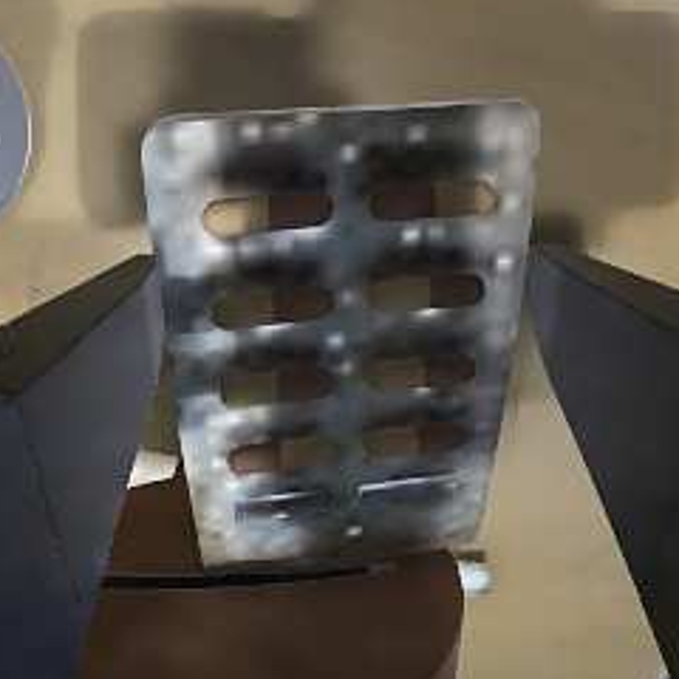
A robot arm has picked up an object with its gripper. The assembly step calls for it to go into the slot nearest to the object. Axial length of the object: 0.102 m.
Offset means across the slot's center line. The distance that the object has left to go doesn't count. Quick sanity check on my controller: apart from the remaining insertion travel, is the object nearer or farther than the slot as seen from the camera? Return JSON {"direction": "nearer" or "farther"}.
{"direction": "farther"}

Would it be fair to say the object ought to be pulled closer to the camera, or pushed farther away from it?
pulled

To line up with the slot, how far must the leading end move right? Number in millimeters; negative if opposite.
-25

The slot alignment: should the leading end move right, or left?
Left

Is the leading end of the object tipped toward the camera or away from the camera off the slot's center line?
Away
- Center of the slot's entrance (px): (228, 583)
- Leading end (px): (343, 561)
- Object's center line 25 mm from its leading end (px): (345, 489)
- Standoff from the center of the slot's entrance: 2 mm
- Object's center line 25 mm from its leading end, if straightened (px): (342, 469)
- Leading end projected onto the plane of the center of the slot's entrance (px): (343, 568)
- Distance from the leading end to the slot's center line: 25 mm
